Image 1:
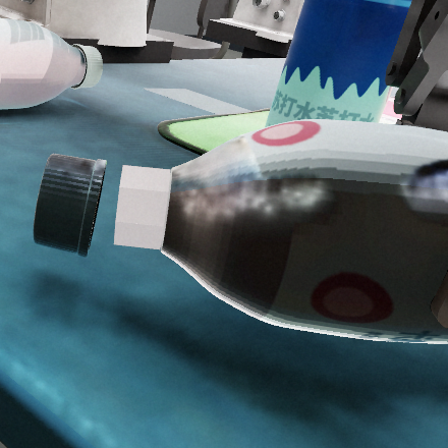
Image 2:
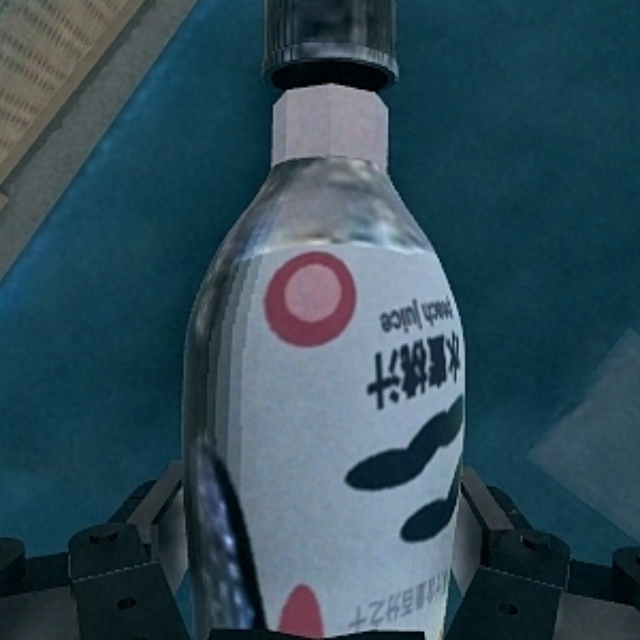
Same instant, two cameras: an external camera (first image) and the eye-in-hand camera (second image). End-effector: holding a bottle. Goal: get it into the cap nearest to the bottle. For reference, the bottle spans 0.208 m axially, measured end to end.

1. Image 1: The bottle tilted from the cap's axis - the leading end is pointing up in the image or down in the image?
down
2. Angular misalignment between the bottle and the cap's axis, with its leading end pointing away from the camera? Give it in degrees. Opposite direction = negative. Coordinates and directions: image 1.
3
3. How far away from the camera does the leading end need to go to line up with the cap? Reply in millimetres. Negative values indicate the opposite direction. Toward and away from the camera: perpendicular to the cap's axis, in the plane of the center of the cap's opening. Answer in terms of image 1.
1
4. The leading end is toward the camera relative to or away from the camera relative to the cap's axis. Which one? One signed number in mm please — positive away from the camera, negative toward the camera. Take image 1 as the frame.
-1
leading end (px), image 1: [118, 205]
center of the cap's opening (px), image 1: [96, 209]
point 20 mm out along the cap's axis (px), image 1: [154, 220]
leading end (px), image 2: [330, 107]
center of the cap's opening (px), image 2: [329, 80]
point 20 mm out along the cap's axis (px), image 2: [329, 163]
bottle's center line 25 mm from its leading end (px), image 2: [328, 210]
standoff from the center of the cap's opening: 7 mm
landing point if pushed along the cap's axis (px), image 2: [331, 77]
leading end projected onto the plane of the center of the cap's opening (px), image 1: [98, 201]
